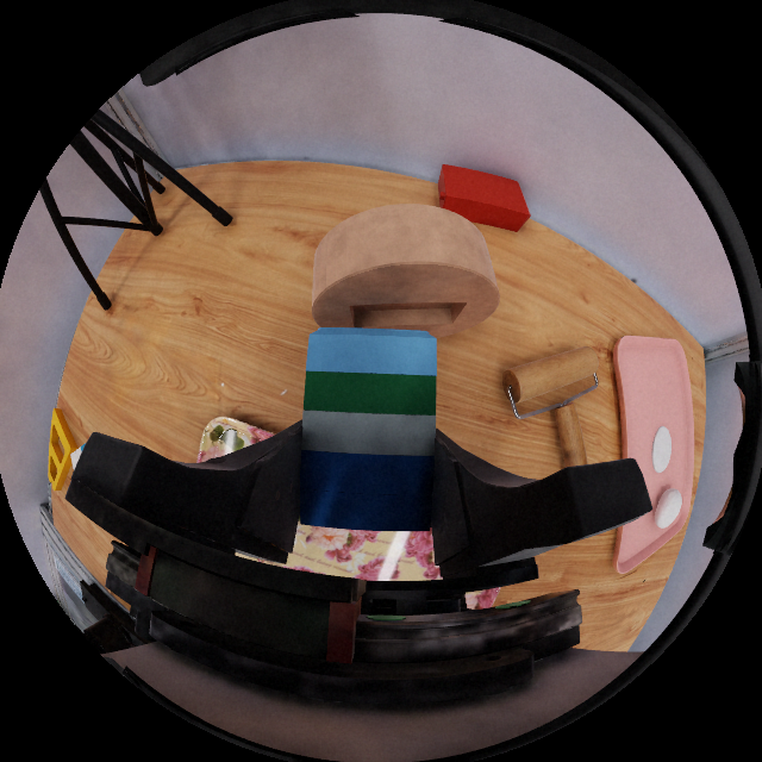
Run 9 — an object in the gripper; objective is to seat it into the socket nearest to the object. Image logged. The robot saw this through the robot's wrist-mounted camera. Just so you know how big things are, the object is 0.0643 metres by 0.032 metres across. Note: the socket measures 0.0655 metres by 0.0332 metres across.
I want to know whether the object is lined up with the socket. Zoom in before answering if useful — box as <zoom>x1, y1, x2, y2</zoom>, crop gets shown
<zoom>210, 220, 530, 540</zoom>
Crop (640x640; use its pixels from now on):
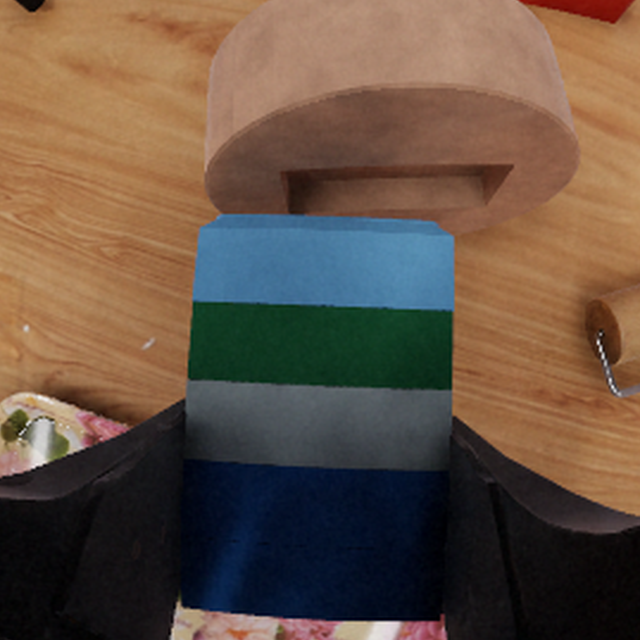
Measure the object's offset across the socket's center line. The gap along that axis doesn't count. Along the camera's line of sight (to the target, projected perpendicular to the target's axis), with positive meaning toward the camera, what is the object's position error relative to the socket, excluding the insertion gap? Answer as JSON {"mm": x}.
{"mm": 7.5}
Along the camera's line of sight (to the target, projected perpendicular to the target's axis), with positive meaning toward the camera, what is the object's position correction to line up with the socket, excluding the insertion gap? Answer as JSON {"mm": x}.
{"mm": -7.5}
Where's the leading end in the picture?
[327, 232]
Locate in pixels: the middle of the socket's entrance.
[394, 189]
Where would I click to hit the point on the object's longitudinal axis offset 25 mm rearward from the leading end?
[323, 320]
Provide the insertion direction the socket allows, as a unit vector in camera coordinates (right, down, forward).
[-0.06, -0.98, 0.16]
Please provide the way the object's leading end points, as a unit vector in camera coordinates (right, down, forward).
[0.04, -0.99, 0.17]
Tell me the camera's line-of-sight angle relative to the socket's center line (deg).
67°
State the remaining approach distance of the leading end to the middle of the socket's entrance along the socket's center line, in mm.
14.7 mm
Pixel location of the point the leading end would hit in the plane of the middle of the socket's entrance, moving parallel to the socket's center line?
[325, 184]
